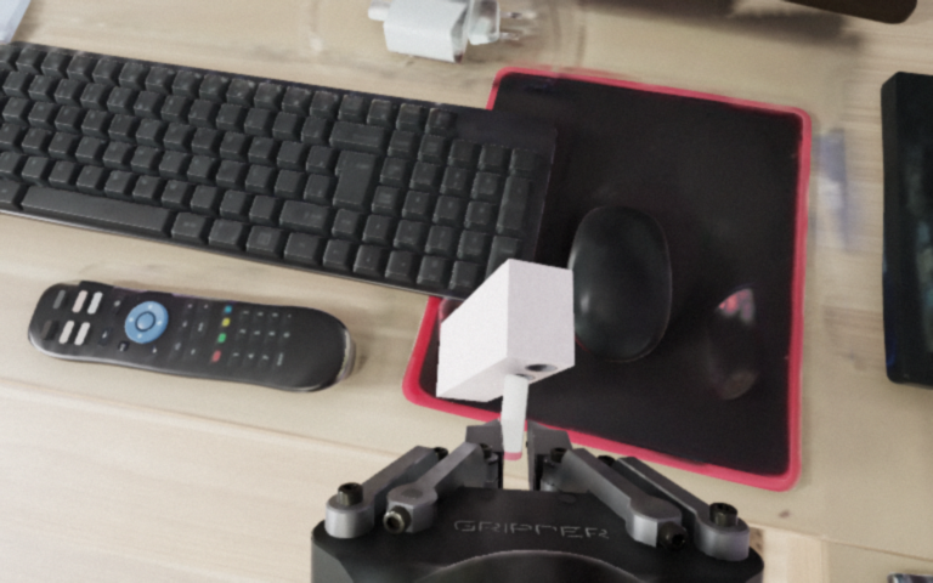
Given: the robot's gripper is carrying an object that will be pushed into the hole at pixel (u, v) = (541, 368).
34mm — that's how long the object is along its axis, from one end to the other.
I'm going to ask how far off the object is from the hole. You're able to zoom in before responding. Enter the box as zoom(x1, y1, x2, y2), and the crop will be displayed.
zoom(470, 340, 600, 470)
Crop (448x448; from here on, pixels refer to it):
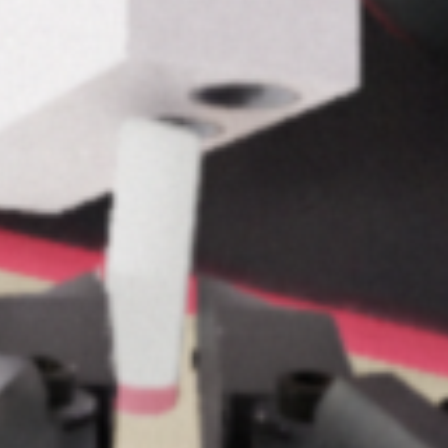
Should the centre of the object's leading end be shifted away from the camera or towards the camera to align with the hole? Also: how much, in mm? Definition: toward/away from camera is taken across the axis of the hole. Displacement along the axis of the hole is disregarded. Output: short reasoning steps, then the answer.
Leading end at [162, 122], hole at [244, 96]
Gap along the axis ≈ 1.9 mm
Pushed straight in, it lands at [162, 106]
Its miss has a component of 12.2 px away from the camera
Scale that way ≈ 1.93 px/mm
Offset = 12.2 / 1.93 = 6.3 mm
Final answer: Towards, 6.3 mm
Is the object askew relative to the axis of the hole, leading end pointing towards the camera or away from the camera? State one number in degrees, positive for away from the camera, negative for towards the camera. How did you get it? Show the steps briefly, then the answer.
If it were straight, the object would be seen about 77° from end-on
It's seen about 92° from end-on
Its rear end leans 92 - 77 = 15° away from the camera, so its leading end points towards the camera
Final answer: -15
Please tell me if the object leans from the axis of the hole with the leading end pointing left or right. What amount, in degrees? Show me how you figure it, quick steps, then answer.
Leading end at [162, 122]
30 mm back along its center line: [136, 375]
If it were straight, that would be at [158, 380]
The difference has a component of 23.9 px left
At about 8.59 px/mm, that's 23.9 / 8.59 = 2.8 mm
Its rear end leans asin(2.8 / 30) = 5° that way, so its leading end points right
Final answer: Right, 5 degrees
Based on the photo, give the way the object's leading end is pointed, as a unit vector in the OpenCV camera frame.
[0.11, -0.99, 0.10]
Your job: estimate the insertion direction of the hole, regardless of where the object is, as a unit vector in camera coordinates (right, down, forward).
[0.05, -0.93, 0.36]
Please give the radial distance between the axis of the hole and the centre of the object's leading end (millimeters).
11.5 mm
